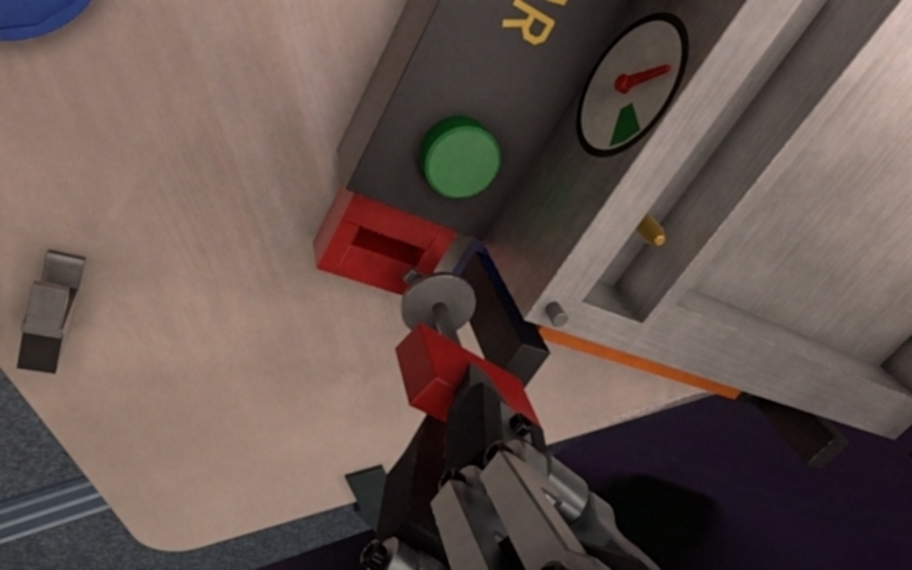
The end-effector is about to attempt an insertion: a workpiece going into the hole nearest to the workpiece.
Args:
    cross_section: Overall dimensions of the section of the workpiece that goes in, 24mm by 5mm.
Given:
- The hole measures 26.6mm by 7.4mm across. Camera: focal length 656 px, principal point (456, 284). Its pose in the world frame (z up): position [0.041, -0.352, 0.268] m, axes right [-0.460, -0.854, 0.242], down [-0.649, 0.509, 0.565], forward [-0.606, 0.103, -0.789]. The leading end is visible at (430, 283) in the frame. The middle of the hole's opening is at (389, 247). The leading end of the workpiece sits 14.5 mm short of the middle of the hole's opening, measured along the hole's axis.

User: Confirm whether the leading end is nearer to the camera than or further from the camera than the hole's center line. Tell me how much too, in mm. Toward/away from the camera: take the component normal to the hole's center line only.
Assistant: Further, 10.6 mm
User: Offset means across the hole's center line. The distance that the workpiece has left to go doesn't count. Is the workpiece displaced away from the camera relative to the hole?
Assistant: Yes
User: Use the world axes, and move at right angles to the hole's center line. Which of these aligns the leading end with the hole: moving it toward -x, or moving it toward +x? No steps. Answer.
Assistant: +x
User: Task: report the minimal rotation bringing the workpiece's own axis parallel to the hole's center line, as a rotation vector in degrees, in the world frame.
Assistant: [0, 0, 0]
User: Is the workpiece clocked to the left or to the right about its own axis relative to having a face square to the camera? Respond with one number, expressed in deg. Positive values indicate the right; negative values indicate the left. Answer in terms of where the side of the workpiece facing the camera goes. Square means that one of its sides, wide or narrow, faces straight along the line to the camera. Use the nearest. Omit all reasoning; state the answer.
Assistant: -32
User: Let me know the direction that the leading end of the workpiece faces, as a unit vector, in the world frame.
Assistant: [-0.01, 0.00, -1.00]
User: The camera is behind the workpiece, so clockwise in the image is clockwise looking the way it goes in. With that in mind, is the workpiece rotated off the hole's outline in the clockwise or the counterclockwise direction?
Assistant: It's rotated off in the clockwise direction.
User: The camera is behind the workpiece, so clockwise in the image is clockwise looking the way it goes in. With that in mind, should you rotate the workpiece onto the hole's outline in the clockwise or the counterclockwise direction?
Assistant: Rotate it in the counterclockwise direction.
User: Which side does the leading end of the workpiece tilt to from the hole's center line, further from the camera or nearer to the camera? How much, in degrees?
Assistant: 0°
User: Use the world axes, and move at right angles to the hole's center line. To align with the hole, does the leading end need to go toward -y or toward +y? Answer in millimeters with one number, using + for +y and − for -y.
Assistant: 6.6
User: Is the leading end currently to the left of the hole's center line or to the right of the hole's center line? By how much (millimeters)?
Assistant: Right, 9.7 mm
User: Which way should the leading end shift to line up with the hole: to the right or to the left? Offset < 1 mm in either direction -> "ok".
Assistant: Left
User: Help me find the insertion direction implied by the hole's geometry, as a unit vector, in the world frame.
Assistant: [0.00, 0.00, -1.00]
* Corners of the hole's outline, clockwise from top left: (360, 227), (426, 250), (416, 266), (351, 244)
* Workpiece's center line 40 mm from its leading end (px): (456, 355)
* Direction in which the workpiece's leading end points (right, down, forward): [-0.24, -0.56, 0.79]
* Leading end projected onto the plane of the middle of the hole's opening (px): (422, 261)
